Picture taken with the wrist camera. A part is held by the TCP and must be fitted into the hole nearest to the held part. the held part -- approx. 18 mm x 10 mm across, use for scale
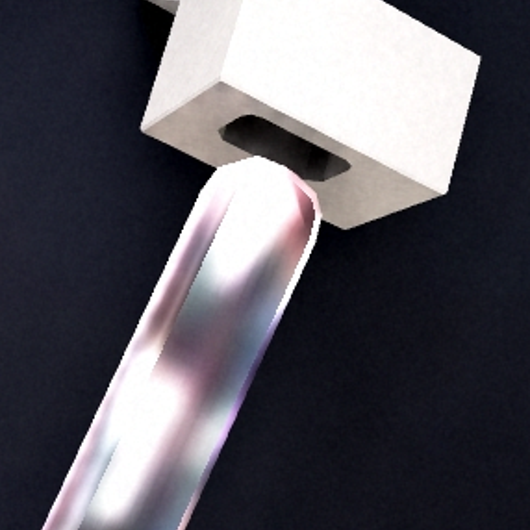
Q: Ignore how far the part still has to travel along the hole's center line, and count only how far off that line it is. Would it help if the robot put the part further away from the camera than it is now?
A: Yes
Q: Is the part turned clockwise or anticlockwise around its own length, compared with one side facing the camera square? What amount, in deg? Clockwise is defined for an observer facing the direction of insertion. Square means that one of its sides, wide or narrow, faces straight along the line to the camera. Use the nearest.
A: clockwise, 23°
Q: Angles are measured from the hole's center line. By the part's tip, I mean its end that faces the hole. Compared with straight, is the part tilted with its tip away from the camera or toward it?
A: It's tilted with its tip toward the camera.
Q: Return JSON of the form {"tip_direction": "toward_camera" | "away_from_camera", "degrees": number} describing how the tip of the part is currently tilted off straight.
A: {"tip_direction": "toward_camera", "degrees": 4}
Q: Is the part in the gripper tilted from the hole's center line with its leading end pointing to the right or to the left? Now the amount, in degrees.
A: right, 9°
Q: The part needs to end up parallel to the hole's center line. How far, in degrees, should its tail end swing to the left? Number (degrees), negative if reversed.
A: -9
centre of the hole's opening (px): (283, 149)
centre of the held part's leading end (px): (279, 171)
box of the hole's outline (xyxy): [217, 115, 349, 181]
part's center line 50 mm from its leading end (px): (142, 467)
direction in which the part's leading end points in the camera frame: [0.42, -0.90, 0.14]
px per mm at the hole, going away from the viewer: 2.6
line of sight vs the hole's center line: 65°
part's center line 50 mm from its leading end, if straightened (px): (190, 482)
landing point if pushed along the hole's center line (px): (295, 114)
